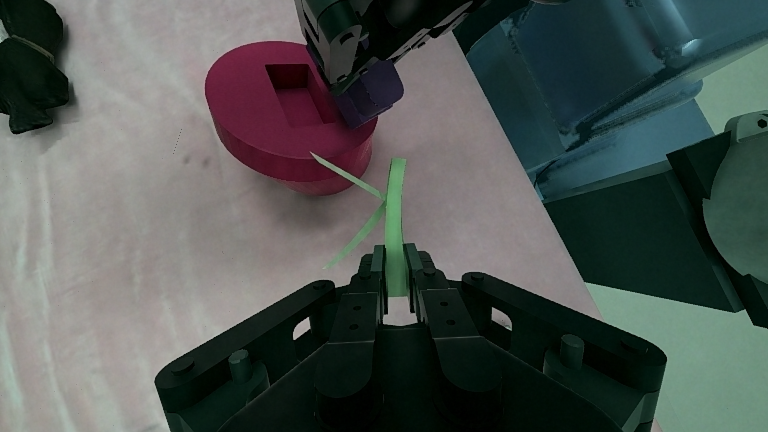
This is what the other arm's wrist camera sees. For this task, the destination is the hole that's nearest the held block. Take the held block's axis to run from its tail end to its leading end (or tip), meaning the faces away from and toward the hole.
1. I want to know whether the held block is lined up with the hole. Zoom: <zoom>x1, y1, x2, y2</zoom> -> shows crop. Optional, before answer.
<zoom>180, 0, 430, 250</zoom>
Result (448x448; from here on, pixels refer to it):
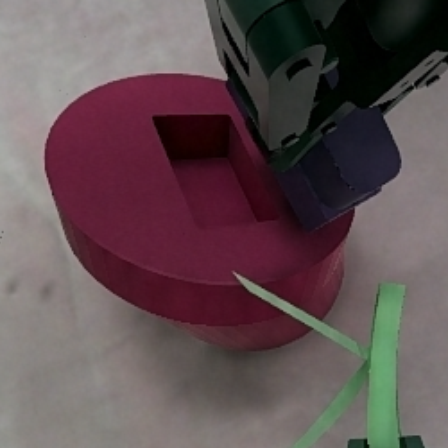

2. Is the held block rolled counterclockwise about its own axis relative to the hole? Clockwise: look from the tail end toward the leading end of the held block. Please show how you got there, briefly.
Across its leading end, its midline runs from (256, 70) to (335, 218)
Matched to the hole, that would run from (280, 67) to (313, 225)
So it's rolled about 20° counterclockwise
=> yes

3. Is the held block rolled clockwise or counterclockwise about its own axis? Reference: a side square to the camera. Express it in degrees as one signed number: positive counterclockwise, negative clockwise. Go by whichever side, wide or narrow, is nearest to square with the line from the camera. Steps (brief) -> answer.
Across its leading end, its midline runs from (256, 70) to (335, 218)
Square to the camera, that would run from (240, 80) to (348, 207)
So it's rolled about 16° clockwise
=> -16

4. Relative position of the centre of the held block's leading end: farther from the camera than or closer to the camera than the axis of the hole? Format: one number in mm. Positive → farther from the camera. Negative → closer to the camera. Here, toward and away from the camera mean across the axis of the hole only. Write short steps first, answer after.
Leading end at (297, 148), hole at (214, 166)
Gap along the axis ≈ 19.2 mm
Pushed straight in, it lands at (290, 185)
Its miss has a component of 1.9 px closer to the camera
Scale that way ≈ 1.57 px/mm
Offset = 1.9 / 1.57 = 1.2 mm
=> -1.2

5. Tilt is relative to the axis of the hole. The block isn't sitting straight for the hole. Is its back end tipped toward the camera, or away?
Toward

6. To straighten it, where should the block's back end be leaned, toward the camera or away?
It should be leaned away from the camera.

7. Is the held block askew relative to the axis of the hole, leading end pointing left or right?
left

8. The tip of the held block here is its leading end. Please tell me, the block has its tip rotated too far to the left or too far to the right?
Too far to the left.

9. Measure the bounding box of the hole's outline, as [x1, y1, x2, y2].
[150, 114, 280, 229]

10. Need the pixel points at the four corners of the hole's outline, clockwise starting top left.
(150, 115), (229, 114), (280, 219), (197, 229)

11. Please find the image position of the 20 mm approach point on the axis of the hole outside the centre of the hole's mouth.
(216, 124)
